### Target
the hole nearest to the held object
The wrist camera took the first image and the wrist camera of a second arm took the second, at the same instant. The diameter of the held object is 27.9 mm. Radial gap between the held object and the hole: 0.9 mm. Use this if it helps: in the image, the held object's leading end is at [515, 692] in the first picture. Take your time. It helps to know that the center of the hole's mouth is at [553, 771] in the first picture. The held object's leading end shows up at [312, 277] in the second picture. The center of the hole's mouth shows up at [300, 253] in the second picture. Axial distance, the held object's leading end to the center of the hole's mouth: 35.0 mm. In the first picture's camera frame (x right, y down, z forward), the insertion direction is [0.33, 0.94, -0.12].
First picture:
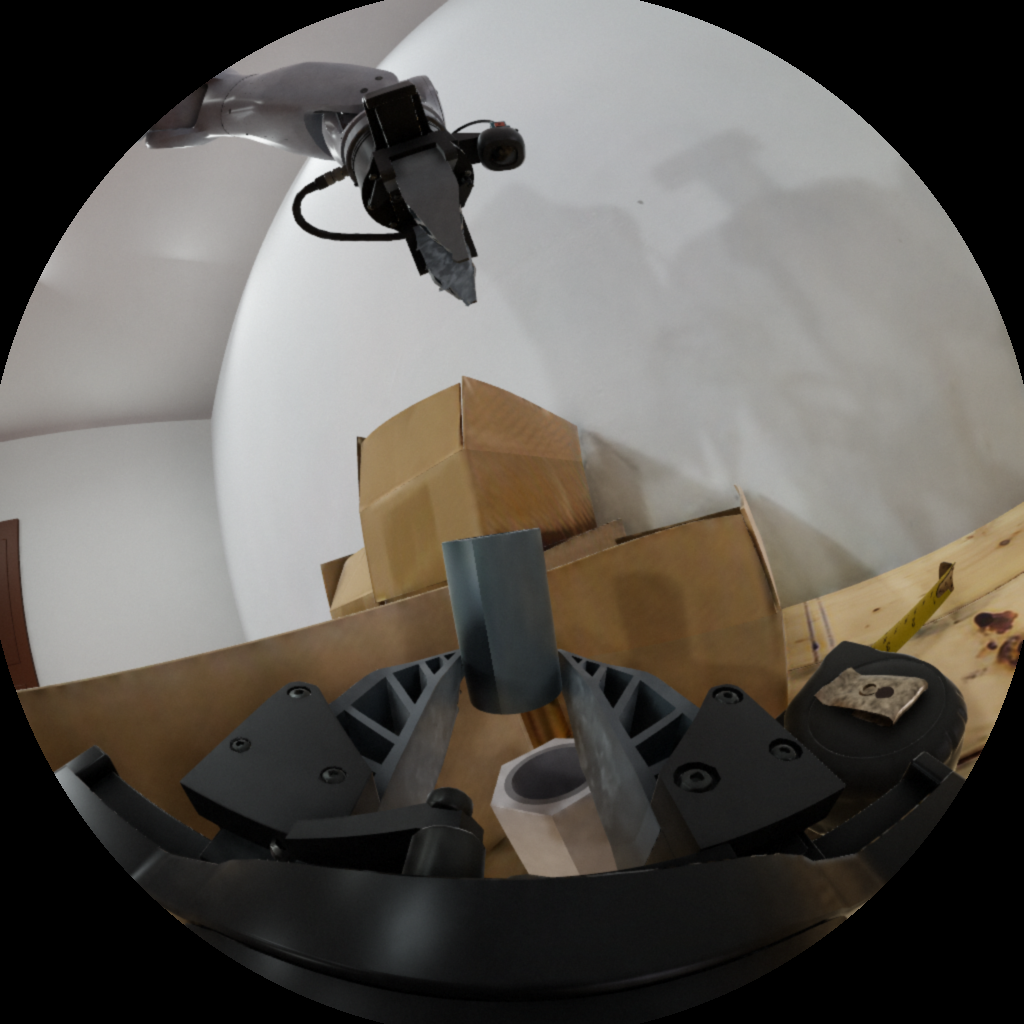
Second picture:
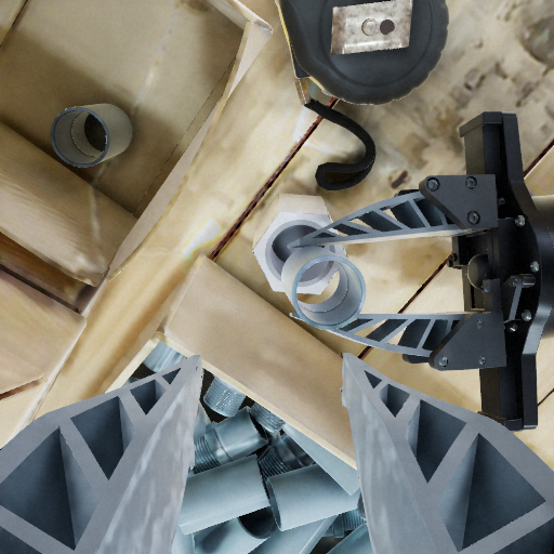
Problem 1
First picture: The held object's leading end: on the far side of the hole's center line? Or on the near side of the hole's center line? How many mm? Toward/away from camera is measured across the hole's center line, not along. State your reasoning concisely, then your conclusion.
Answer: The first picture: leading end at [515, 692], hole at [553, 771]
The second picture: leading end at [312, 277], hole at [300, 253]
Let g be the gap along the axis, d the offset away from the first picture's camera, and s the offset to the right in the first picture
s ≈ -1.8 mm
In the first picture it looks 26.9 mm out along the axis: 0.83 g + 0.56 d = 26.9
In the second picture it looks 4.0 mm across the axis (right is positive): -1.0 d - 0.01 s = 4.0
Solving: g = 35.1 mm, d = -4.0 mm
=> 4.0 mm to the near side
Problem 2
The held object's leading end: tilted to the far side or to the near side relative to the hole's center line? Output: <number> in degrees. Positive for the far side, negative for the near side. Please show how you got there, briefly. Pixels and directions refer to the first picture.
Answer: If it were straight, the held object would be seen about 70° from end-on
It's seen about 64° from end-on
Its back end leans 70 - 64 = 6° to the near side, so its leading end points to the far side
=> 6
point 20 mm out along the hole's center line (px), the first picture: [535, 725]
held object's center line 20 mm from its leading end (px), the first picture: [505, 631]
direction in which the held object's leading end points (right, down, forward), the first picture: [0.15, 0.99, -0.04]
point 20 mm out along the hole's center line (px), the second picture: [301, 265]
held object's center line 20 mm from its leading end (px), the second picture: [318, 283]
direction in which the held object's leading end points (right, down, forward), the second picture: [-0.07, -0.12, 0.99]
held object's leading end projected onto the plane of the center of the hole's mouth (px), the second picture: [308, 256]
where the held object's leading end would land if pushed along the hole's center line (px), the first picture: [550, 779]
